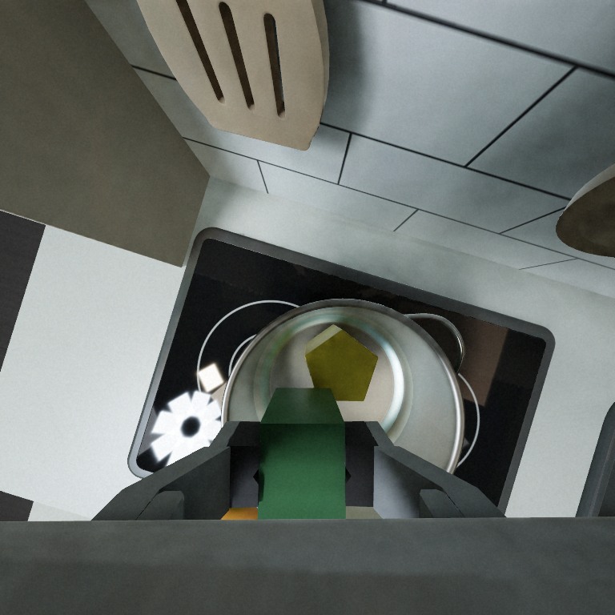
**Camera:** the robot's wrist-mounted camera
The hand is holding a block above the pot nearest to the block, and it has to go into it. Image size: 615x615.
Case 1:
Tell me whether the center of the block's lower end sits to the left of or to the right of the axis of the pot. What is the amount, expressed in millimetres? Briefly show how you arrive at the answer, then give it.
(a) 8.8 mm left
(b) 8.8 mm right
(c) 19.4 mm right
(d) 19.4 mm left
Leading end at [303, 428], pot at [343, 421]
Gap along the axis ≈ 4.1 mm
Pushed straight in, it lands at [303, 423]
Its miss has a component of 39.6 px left
Scale that way ≈ 2.04 px/mm
Offset = 39.6 / 2.04 = 19.4 mm
Final answer: d

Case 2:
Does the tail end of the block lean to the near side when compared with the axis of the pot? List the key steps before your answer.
Leading end at [303, 428]
30 mm back along its center line: [302, 471]
If it were straight, that would be at [301, 478]
The difference has a component of 6.5 px to the near side
At about 3.0 px/mm, that's 6.5 / 3.0 = 2.2 mm
Its tail end leans asin(2.2 / 30) = 4° that way, so its leading end points to the far side
Final answer: yes

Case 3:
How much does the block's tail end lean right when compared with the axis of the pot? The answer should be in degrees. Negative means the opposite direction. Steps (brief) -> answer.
Leading end at [303, 428]
30 mm back along its center line: [302, 471]
If it were straight, that would be at [301, 478]
The difference has a component of 1.7 px right
At about 3.0 px/mm, that's 1.7 / 3.0 = 0.6 mm
Its tail end leans asin(0.6 / 30) = 1° that way, so its leading end points left
Final answer: 1
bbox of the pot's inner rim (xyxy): [226, 304, 459, 538]
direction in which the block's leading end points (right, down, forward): [-0.01, 0.08, 1.00]
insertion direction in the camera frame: [0.00, 0.00, 1.00]
